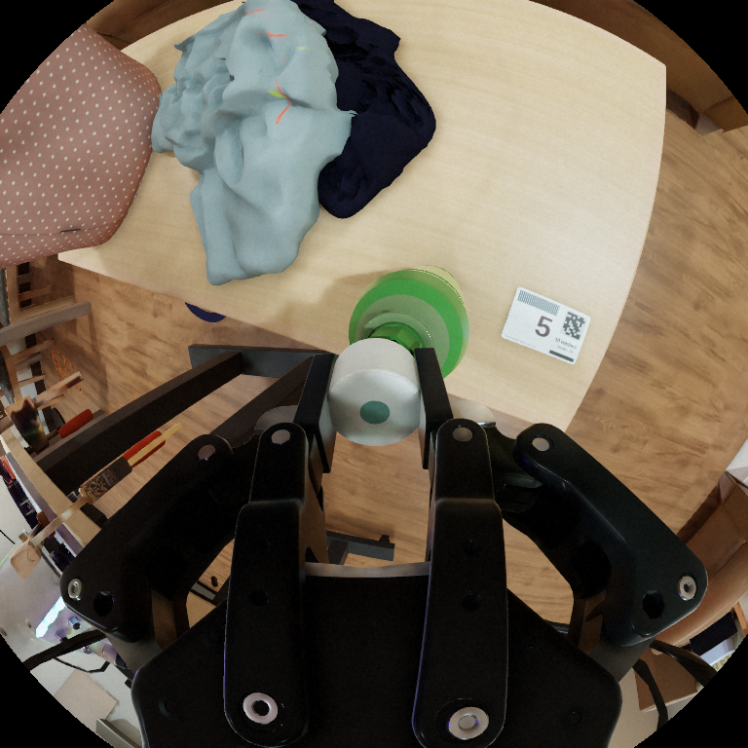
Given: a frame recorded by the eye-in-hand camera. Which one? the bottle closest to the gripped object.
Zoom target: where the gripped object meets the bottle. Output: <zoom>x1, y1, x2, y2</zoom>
<zoom>330, 290, 470, 430</zoom>
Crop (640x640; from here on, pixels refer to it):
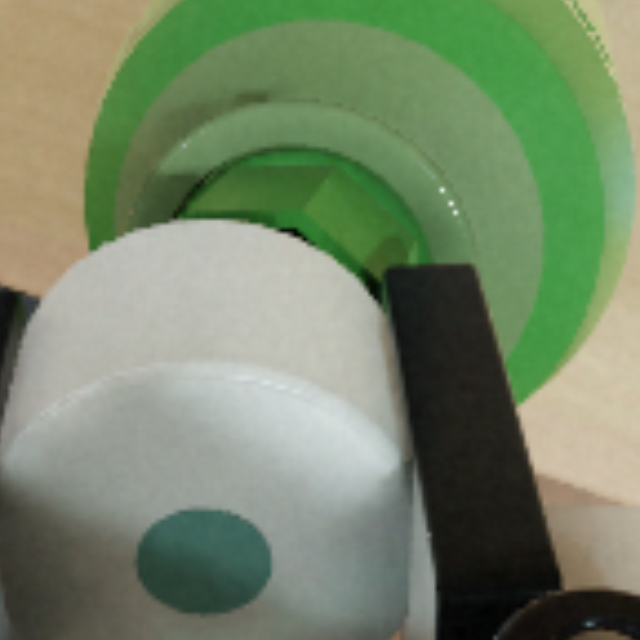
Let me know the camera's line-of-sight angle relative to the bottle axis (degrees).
23°
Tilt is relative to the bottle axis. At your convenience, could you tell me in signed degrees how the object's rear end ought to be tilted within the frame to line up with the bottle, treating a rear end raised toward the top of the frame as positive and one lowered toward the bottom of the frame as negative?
+11°
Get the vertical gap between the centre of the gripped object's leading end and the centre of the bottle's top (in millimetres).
5.0 mm
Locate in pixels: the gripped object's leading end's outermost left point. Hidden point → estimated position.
[17, 396]
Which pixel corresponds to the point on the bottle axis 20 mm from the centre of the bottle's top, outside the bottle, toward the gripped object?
[190, 452]
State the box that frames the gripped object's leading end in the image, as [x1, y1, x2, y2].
[17, 215, 402, 541]
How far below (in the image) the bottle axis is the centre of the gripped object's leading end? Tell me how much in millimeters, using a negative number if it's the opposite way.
1.5
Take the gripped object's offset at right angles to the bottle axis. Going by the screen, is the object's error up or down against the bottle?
The error is down on the screen.
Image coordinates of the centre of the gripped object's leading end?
[209, 390]
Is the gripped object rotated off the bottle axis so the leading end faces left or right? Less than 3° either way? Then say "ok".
Left
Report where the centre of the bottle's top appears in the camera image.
[253, 352]
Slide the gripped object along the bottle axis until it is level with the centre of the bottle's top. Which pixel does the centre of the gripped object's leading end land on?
[224, 368]
